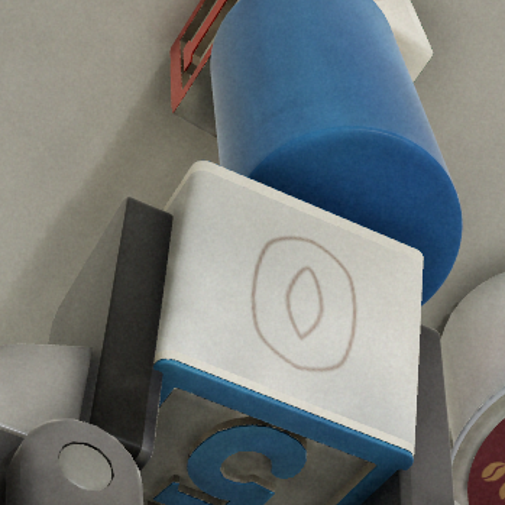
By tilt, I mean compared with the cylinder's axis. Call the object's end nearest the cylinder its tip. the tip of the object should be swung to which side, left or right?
left

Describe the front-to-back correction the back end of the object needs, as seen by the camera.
Leaning toward the camera

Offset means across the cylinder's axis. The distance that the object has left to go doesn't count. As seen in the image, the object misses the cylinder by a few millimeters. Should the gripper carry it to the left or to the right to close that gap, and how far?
To the right, 11.6 mm

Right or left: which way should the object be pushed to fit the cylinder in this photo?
It should be pushed to the right.
